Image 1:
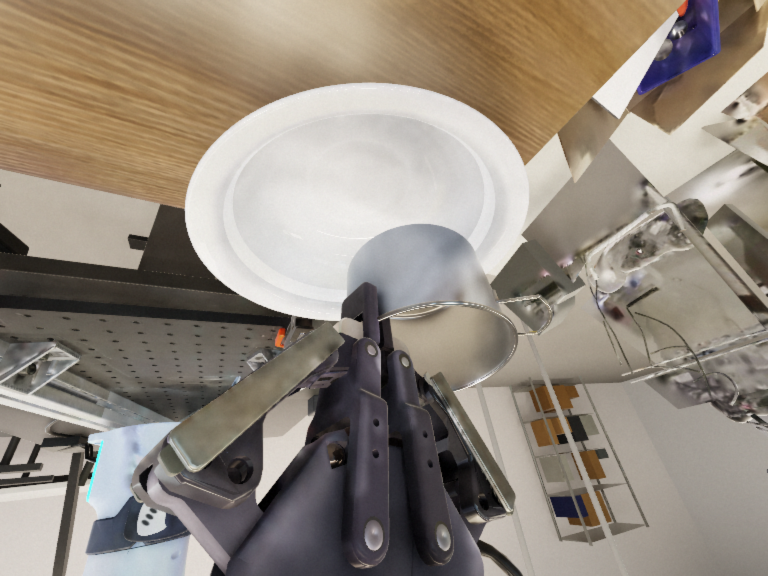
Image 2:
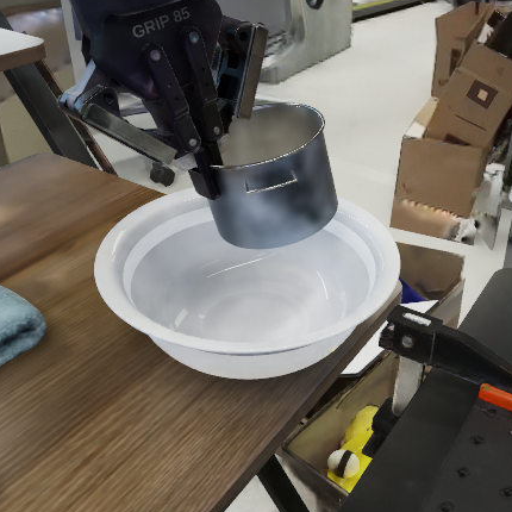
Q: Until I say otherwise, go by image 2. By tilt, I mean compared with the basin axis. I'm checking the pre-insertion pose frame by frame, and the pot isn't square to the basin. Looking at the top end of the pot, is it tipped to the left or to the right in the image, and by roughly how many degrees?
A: To the left, about 12.8°

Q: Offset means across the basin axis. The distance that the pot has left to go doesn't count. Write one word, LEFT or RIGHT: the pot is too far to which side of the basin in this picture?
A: RIGHT

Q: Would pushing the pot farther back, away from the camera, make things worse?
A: Yes

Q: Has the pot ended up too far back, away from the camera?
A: Yes

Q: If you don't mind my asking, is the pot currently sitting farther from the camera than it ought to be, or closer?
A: farther
